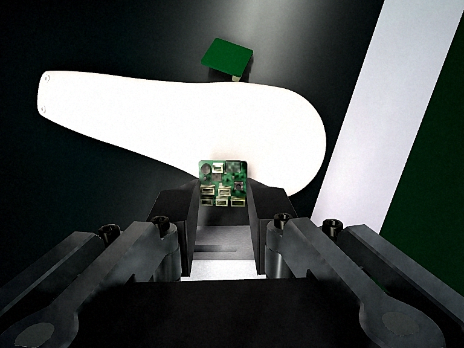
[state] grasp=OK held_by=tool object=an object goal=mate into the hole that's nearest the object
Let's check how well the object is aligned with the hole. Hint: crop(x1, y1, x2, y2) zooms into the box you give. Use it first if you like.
crop(160, 140, 290, 270)
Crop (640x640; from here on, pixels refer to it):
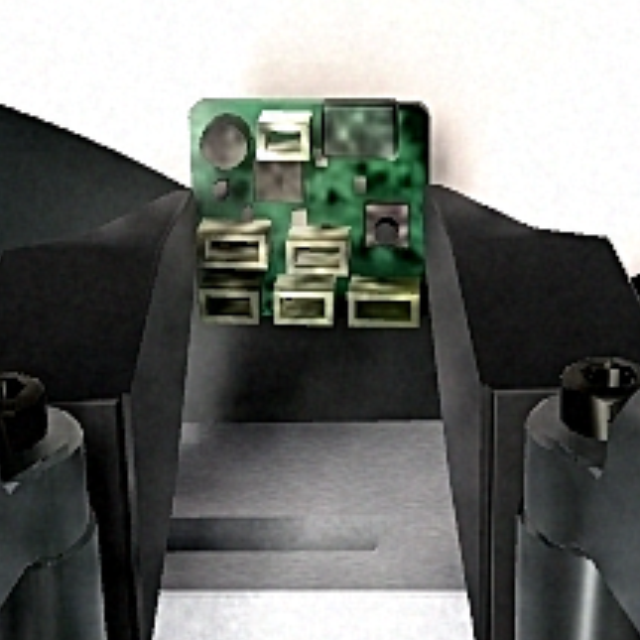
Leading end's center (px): (312, 322)
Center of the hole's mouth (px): (251, 533)
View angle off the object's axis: 65 degrees
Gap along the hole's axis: 21 mm
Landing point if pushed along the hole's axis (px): (321, 522)
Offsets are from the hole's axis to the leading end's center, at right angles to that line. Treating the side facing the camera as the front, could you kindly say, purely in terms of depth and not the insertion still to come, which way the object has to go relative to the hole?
Toward the front
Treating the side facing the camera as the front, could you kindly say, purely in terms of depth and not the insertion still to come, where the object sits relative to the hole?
Behind it
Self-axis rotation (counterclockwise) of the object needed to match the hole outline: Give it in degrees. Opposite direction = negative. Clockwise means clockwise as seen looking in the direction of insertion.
0
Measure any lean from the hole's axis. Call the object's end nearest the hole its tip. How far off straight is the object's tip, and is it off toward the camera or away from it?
12°, away from the camera
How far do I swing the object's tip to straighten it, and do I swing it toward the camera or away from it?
12°, toward the camera
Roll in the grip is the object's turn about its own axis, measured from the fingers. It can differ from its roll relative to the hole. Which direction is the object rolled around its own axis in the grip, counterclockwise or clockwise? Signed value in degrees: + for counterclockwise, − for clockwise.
-7
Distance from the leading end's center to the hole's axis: 8 mm
